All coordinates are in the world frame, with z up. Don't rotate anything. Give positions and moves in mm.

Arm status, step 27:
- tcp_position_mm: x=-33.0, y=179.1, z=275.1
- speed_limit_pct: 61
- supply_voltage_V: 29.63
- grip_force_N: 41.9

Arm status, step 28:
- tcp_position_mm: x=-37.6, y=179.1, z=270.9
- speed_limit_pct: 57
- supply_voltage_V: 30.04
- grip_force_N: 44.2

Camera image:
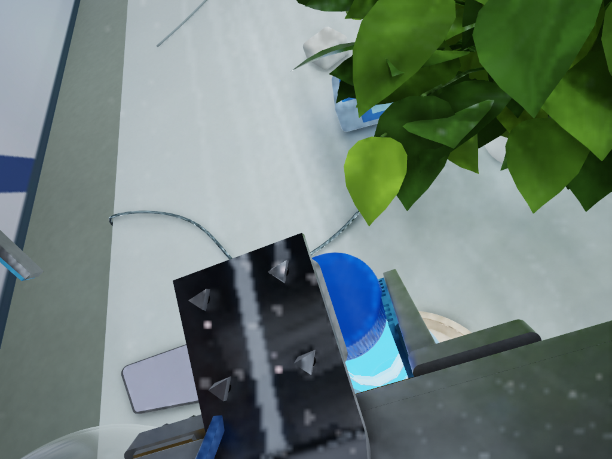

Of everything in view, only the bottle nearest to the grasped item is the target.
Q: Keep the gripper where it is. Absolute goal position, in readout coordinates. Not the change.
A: x=-37.6, y=179.1, z=270.9
